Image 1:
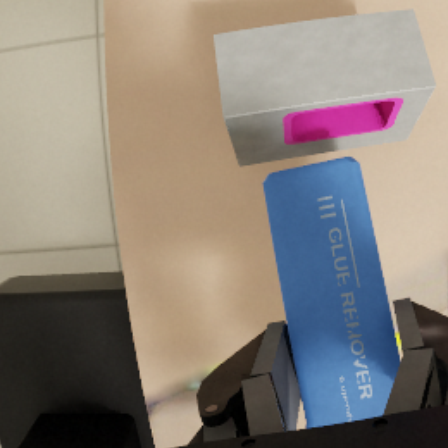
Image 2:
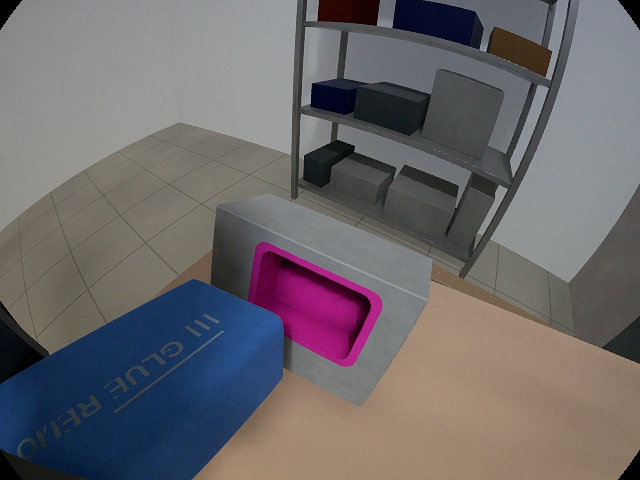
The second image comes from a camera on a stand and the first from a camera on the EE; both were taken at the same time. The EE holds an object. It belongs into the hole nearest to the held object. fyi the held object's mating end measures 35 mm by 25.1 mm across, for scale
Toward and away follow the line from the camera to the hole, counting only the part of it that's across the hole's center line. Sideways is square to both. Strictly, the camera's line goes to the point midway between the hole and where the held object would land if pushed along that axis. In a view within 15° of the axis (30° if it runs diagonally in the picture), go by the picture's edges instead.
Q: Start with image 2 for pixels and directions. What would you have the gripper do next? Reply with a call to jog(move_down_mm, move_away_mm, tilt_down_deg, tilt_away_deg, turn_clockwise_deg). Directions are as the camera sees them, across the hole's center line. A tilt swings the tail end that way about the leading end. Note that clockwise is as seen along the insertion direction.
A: jog(9.3, -11.2, 0, -1, 10)
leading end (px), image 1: (312, 172)
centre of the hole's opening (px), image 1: (341, 122)
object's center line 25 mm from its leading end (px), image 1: (325, 238)
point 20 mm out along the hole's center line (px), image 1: (352, 173)
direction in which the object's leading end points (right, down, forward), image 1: [-0.19, -0.95, 0.24]
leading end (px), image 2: (238, 325)
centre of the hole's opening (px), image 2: (304, 308)
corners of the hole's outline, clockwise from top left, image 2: (263, 247), (374, 299), (344, 362), (252, 312)
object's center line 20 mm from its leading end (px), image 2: (191, 363)
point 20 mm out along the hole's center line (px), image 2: (269, 343)
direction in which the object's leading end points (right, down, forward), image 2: [0.41, -0.27, 0.87]
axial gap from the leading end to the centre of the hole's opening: 15 mm
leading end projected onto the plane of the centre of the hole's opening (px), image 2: (267, 303)
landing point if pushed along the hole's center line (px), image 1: (305, 133)
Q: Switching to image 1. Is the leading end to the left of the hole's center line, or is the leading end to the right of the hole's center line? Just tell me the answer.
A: left
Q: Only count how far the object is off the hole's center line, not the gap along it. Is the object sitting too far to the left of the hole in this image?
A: Yes
